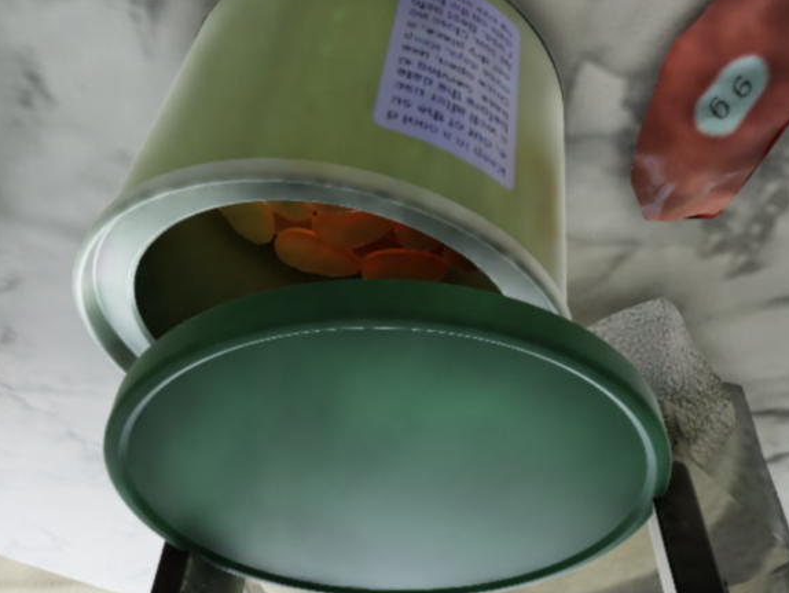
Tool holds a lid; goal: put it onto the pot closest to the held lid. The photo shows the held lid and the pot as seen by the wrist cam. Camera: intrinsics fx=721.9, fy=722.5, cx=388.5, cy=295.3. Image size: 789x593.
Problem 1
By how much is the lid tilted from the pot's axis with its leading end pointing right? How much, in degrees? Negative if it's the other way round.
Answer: -5
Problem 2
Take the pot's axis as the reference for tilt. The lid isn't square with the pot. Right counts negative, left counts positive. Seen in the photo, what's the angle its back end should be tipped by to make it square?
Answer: 5°
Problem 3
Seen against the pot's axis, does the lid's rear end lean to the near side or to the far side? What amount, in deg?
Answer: near side, 7°
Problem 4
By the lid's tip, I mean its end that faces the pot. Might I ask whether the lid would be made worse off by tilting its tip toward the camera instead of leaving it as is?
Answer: No
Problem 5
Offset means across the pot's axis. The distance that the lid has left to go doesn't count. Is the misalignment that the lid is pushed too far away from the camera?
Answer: Yes
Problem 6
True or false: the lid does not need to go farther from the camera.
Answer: True
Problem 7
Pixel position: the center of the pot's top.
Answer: (320, 357)
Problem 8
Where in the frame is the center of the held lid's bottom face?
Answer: (387, 463)
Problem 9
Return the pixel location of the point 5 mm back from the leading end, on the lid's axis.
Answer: (386, 490)
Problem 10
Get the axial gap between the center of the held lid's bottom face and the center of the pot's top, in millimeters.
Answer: 15.0 mm
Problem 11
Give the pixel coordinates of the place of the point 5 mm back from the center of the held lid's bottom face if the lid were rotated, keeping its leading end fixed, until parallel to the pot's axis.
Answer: (383, 492)
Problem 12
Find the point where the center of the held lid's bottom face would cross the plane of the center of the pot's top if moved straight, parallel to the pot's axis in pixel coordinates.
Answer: (397, 386)
